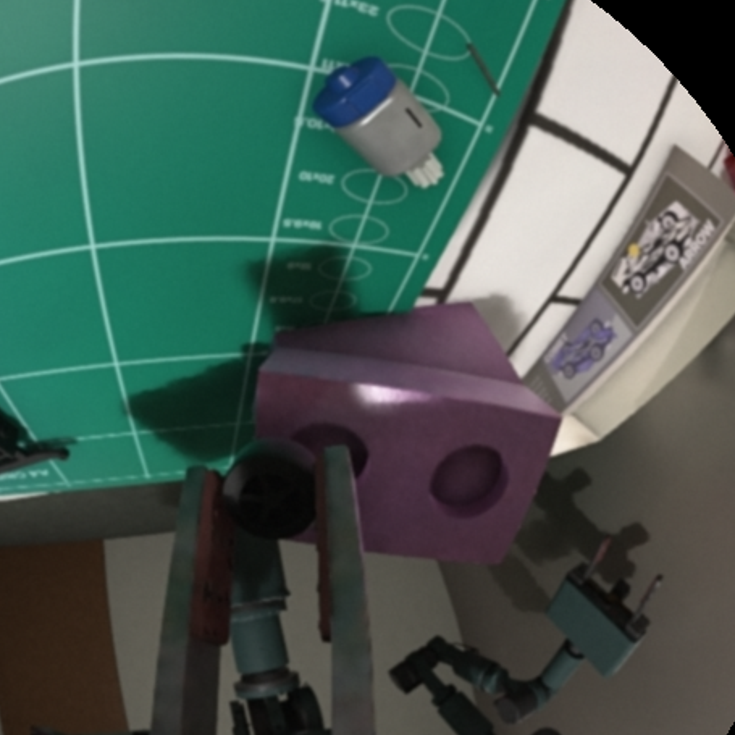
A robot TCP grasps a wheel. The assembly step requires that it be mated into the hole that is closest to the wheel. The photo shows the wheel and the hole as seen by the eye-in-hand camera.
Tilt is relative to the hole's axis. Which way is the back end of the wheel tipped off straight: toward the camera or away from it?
The back end is tipped toward the camera.
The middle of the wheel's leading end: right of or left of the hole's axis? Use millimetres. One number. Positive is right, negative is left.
-12
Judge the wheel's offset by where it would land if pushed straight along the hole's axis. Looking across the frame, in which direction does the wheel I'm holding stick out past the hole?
To the left.
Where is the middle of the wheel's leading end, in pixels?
(277, 479)
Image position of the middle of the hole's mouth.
(324, 464)
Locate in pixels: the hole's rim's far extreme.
(314, 499)
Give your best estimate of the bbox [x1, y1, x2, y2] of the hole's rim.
[280, 422, 369, 501]
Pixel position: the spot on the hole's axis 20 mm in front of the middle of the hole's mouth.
(319, 503)
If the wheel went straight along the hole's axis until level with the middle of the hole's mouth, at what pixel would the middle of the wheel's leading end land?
(286, 453)
